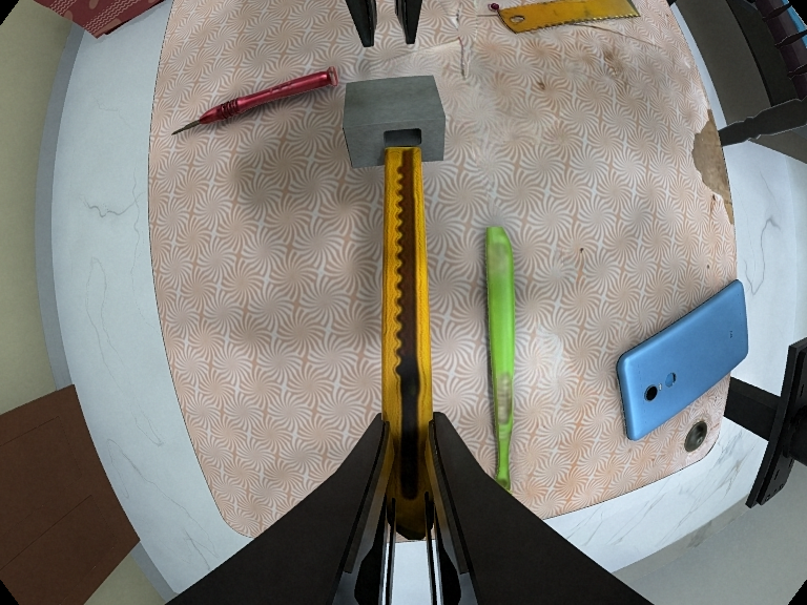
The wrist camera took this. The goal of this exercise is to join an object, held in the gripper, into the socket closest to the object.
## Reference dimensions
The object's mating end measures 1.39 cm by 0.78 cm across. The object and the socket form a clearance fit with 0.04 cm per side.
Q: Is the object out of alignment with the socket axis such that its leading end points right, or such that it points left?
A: right
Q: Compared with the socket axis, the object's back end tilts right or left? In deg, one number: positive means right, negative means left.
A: -4
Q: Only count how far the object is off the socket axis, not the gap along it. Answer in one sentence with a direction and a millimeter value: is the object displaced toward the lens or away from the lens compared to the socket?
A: It is displaced 5.3 mm away from the lens.
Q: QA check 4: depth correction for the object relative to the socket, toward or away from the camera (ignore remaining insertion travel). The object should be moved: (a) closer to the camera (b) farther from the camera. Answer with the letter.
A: a
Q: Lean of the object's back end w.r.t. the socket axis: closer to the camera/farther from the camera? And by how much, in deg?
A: farther, 3°
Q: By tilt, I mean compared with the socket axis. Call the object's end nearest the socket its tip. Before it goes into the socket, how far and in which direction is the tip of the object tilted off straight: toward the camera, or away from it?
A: 3° toward the camera
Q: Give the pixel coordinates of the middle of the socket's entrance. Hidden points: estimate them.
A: (402, 137)
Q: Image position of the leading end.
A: (402, 152)
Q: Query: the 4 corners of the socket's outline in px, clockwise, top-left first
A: (382, 131), (421, 128), (421, 144), (384, 147)
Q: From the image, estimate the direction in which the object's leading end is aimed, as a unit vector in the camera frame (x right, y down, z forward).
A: [-0.01, -0.94, 0.34]
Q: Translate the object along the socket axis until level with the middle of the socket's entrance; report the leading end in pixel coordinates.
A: (402, 148)
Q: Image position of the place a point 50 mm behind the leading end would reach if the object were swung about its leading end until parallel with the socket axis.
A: (414, 261)
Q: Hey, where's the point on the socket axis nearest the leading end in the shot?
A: (403, 142)
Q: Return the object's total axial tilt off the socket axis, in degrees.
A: 5°
